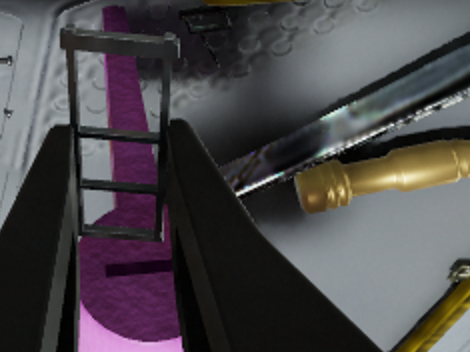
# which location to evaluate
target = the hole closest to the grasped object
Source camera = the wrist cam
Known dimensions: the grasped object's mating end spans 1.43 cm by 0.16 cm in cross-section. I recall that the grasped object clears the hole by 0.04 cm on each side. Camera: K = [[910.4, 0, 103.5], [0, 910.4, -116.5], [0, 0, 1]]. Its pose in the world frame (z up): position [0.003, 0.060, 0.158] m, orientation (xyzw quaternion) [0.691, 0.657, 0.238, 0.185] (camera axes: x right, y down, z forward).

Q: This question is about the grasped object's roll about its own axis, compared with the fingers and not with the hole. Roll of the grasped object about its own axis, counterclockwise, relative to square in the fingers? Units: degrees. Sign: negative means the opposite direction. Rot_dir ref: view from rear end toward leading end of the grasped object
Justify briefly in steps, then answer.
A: Across its leading end, its midline runs from [75, 232] to [163, 243]
Square in the fingers, that would run from [75, 239] to [163, 236]
So it's rolled about 11° clockwise
So: -11
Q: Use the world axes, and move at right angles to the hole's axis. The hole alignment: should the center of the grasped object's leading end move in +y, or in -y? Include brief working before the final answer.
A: Move right ≈ 4.9 mm, along [0.00, 0.99, 0.11]
Move away from the camera ≈ 3.5 mm, along [0.00, 0.11, -0.99]
y: 4.9 × 0.99 + 3.5 × 0.11 = 5.2 mm
So: +y
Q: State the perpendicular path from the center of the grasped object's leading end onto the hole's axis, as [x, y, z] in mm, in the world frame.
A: [0.0, 5.3, -3.0]
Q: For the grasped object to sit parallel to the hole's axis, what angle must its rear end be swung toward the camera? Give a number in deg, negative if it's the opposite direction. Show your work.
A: If it were straight, the grasped object would be seen about 34° from end-on
It's seen about 39° from end-on
Its rear end leans 39 - 34 = 5° away from the camera, so its leading end points toward the camera
So: 5
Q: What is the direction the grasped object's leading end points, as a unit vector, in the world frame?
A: [1.00, -0.02, 0.09]
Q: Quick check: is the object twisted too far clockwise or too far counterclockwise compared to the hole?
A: clockwise
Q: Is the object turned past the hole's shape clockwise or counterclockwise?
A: clockwise
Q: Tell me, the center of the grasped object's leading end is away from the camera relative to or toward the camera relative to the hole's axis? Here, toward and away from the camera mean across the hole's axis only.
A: toward
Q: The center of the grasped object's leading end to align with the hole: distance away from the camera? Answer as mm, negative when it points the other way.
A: 3.5
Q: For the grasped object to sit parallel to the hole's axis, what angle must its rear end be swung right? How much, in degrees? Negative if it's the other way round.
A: 0
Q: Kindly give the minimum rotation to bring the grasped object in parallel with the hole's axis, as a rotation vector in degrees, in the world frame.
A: [0, 5, 1]
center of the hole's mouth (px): [148, 267]
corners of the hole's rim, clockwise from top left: [104, 264], [191, 257], [193, 269], [105, 277]
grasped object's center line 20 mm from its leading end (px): [118, 148]
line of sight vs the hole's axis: 32°
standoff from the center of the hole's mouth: 13.6 mm
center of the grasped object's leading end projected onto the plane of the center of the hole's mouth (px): [120, 286]
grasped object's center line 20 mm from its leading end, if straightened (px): [117, 157]
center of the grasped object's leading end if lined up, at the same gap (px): [149, 219]
